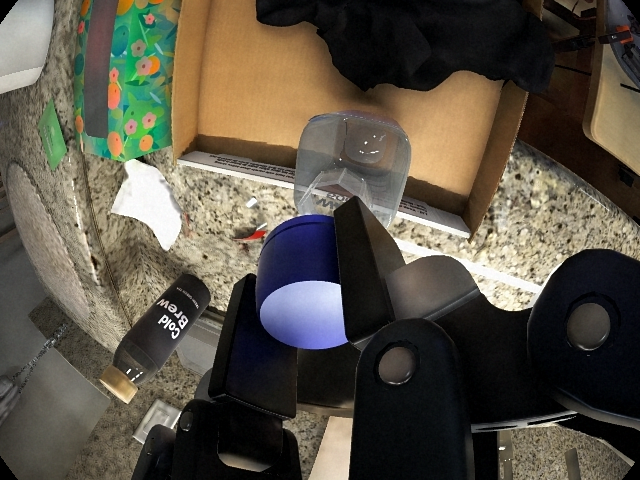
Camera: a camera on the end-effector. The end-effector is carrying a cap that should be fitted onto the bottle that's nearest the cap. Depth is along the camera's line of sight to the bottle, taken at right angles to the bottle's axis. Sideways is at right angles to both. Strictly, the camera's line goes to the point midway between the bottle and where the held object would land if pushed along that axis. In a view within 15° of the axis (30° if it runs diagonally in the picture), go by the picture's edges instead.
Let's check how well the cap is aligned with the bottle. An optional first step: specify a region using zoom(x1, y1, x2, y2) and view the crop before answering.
zoom(170, 160, 430, 420)
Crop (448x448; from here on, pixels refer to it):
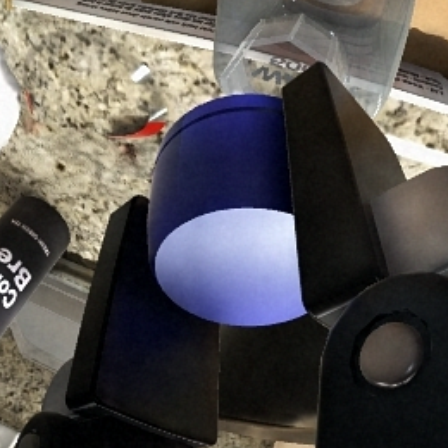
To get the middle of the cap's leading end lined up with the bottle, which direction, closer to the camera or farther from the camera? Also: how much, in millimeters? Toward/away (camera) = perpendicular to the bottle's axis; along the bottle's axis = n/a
Closer, 3.5 mm
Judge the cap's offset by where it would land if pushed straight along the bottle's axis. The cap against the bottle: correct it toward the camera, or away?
toward the camera
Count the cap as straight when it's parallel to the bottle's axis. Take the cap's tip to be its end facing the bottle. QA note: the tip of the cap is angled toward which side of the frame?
Left
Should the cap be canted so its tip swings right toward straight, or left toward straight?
Right
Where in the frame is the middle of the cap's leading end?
(249, 174)
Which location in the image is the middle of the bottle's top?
(279, 92)
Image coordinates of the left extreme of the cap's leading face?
(156, 148)
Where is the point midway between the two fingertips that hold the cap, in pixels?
(243, 178)
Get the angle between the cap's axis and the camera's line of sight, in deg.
39 degrees
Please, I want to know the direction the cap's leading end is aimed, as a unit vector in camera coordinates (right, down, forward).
[-0.01, -0.57, 0.82]
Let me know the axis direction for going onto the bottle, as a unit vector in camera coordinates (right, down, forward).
[0.22, -0.49, 0.84]
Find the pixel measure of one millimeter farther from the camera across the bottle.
4.3
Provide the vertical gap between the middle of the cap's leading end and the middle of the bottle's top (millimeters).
25.1 mm
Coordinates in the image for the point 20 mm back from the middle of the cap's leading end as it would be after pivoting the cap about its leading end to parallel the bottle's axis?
(213, 257)
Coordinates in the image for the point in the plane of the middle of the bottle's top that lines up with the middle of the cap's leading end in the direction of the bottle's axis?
(277, 108)
